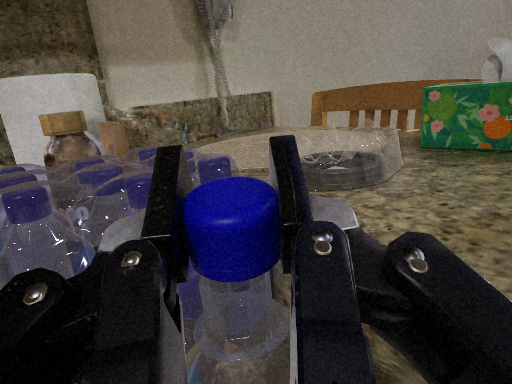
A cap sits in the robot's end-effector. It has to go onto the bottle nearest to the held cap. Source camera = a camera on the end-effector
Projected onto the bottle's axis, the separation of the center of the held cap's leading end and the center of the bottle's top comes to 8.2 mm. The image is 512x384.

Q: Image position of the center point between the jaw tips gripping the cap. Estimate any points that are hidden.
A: (229, 165)
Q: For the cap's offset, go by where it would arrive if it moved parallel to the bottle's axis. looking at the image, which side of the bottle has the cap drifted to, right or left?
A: right
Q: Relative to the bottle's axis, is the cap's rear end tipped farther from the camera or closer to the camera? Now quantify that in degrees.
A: Closer, 10°
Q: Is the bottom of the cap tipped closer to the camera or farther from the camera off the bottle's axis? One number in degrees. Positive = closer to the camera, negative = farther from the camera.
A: -10
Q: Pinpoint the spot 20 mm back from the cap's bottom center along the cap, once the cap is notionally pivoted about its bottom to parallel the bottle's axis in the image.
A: (229, 190)
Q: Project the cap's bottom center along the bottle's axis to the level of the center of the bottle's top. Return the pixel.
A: (239, 273)
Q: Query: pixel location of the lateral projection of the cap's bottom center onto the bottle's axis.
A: (231, 251)
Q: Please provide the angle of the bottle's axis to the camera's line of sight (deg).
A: 59°
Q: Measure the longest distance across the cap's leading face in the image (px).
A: 93 px
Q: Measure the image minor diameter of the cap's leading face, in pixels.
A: 57 px
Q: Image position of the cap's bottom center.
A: (236, 250)
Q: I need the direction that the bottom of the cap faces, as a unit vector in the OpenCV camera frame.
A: [0.09, 0.88, 0.46]
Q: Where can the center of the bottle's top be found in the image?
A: (234, 273)
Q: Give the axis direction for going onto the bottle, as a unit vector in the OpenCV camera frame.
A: [0.10, 0.95, 0.30]
